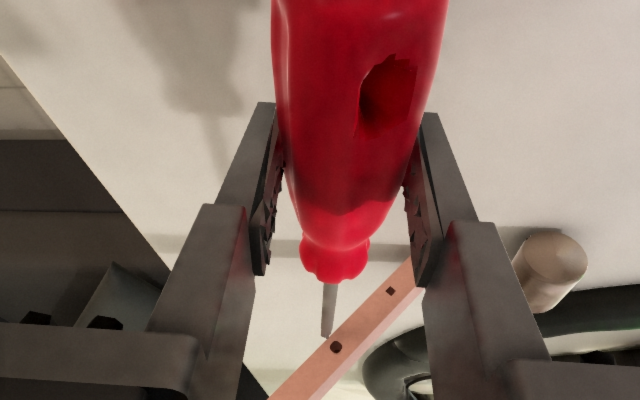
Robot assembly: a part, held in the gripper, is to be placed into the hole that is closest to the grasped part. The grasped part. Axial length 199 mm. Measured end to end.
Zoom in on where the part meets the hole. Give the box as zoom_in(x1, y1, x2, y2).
zoom_in(260, 290, 360, 390)
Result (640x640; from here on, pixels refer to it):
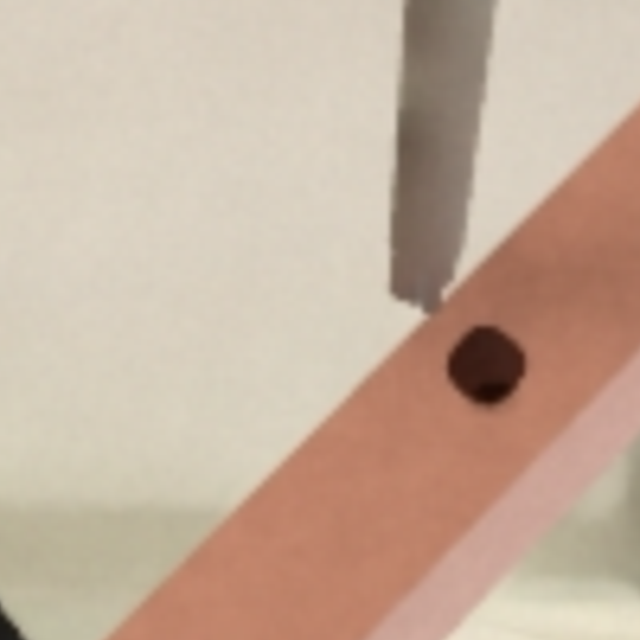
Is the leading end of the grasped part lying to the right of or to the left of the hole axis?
left
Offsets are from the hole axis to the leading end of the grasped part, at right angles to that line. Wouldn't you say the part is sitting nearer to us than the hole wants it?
No
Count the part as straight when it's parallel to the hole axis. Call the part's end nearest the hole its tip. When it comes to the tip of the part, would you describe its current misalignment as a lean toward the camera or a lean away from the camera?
Away
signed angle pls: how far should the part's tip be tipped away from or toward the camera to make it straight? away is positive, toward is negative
-3°
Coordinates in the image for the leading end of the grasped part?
(421, 301)
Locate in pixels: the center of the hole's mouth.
(486, 365)
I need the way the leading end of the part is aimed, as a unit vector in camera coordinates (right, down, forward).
[-0.02, 0.56, 0.83]
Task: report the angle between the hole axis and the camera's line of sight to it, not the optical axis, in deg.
17 degrees
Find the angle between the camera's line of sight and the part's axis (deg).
17 degrees
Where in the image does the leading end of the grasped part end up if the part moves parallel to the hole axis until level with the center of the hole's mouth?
(426, 326)
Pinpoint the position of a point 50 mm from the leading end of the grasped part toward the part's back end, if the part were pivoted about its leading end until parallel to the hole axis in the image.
(366, 57)
